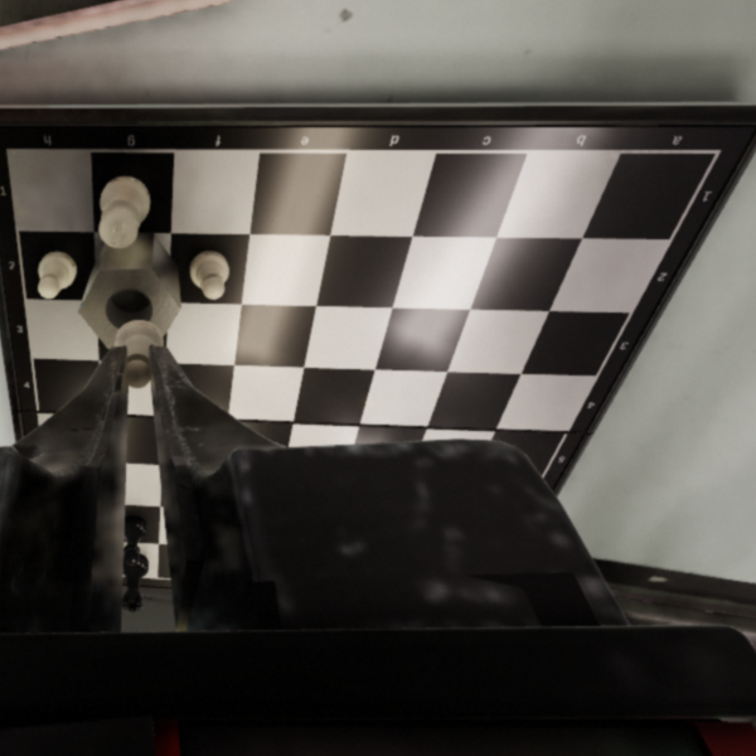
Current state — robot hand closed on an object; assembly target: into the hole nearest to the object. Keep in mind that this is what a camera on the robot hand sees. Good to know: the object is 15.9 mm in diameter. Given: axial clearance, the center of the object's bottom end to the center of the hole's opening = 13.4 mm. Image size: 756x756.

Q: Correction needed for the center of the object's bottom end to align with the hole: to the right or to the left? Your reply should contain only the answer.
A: Left
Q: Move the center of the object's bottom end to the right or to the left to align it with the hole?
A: Left
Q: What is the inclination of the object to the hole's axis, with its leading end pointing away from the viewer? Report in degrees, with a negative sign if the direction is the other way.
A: 1
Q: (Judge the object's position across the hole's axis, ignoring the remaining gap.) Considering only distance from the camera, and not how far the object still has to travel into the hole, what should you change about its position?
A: Move it closer to the camera
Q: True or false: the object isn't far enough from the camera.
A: False
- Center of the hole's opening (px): (129,310)
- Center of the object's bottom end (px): (139,340)
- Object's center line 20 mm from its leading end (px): (137,373)
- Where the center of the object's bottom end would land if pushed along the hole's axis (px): (141,321)
